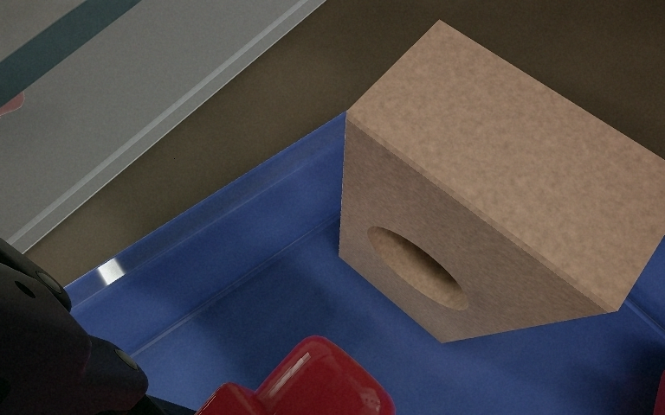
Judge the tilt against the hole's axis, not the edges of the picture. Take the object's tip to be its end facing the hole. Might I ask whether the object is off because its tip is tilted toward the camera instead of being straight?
No

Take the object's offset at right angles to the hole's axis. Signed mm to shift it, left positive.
3.9 mm

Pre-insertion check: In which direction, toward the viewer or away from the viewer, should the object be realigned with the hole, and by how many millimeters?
Away from the viewer, 6.6 mm

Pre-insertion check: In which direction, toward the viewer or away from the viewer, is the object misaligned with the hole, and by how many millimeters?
Toward the viewer, 6.6 mm
